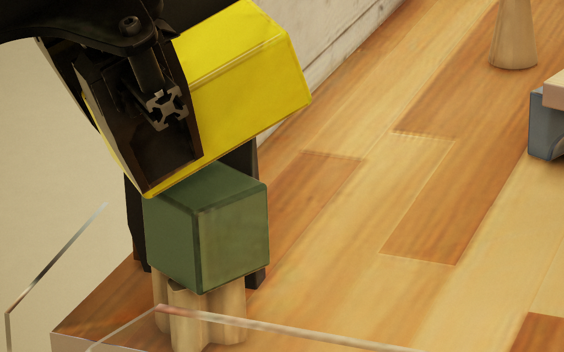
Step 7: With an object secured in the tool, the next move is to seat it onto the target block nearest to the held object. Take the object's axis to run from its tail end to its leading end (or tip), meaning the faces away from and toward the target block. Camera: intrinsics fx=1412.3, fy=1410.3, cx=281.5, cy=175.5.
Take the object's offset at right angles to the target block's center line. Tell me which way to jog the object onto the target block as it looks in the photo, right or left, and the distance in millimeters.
Left, 4.0 millimeters

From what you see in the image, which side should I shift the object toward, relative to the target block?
The left

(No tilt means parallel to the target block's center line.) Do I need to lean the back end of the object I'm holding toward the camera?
No.

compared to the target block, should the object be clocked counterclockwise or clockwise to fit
counterclockwise

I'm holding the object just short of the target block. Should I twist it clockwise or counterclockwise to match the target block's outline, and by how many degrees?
Counterclockwise, 14 degrees.

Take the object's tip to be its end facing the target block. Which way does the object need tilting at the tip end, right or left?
Left

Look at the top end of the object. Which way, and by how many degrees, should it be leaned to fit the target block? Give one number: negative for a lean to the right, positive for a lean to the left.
-16°
